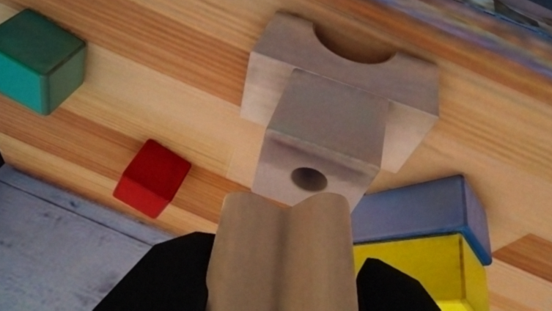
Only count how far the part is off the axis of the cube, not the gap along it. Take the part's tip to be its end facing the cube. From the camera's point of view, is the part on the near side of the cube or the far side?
The near side.

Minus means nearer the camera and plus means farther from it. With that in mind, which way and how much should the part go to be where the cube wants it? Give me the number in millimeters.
+13.9 mm

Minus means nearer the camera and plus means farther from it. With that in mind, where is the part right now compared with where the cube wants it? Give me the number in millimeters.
-13.9 mm

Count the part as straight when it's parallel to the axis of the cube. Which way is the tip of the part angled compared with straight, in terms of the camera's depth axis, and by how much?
Away from the camera, 6°

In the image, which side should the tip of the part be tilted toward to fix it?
Right

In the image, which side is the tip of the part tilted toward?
Left

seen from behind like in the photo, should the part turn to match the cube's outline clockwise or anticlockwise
clockwise

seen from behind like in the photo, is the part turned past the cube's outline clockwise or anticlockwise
anticlockwise

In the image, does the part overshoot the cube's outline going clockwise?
No.
